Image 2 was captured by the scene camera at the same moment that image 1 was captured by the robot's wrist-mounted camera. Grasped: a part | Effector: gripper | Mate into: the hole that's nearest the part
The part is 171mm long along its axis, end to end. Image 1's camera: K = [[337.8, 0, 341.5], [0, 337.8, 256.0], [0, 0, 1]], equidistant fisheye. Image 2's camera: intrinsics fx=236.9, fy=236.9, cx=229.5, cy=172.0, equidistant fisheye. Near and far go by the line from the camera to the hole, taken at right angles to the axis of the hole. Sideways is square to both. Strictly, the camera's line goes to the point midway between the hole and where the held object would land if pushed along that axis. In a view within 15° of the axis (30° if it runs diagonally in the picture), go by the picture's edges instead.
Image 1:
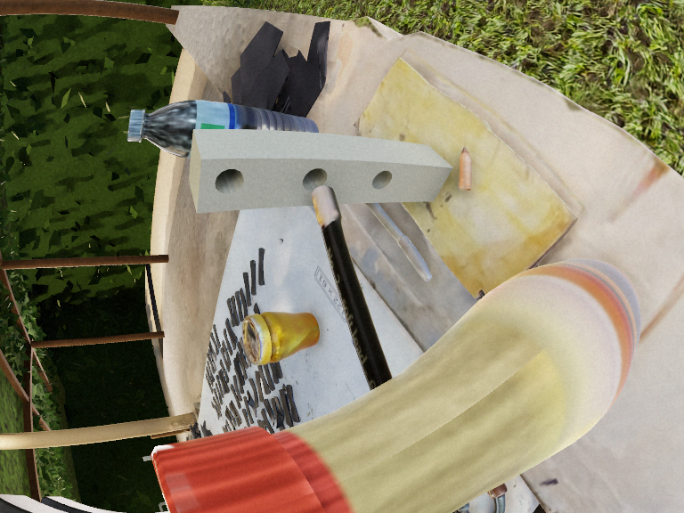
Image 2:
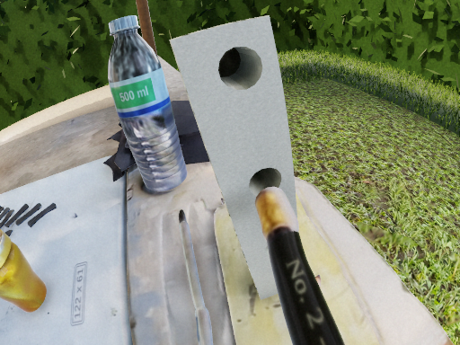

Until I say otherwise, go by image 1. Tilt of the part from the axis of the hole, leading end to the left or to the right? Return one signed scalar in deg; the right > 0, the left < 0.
12.0
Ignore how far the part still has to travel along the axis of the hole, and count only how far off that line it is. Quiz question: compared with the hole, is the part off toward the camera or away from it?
Away from it
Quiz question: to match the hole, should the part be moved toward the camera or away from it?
Toward it
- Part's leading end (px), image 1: (322, 193)
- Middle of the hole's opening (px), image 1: (315, 179)
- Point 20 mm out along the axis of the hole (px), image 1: (331, 202)
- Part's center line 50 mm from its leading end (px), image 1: (348, 274)
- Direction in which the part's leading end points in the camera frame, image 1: [-0.25, -0.80, 0.55]
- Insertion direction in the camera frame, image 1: [-0.45, -0.71, 0.54]
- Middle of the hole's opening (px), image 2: (265, 182)
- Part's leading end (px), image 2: (270, 200)
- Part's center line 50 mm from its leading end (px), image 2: (318, 318)
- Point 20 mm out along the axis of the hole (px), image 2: (286, 215)
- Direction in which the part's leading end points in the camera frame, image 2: [-0.08, -0.42, 0.91]
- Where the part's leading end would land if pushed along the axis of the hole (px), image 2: (261, 185)
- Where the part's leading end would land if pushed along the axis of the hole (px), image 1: (315, 182)
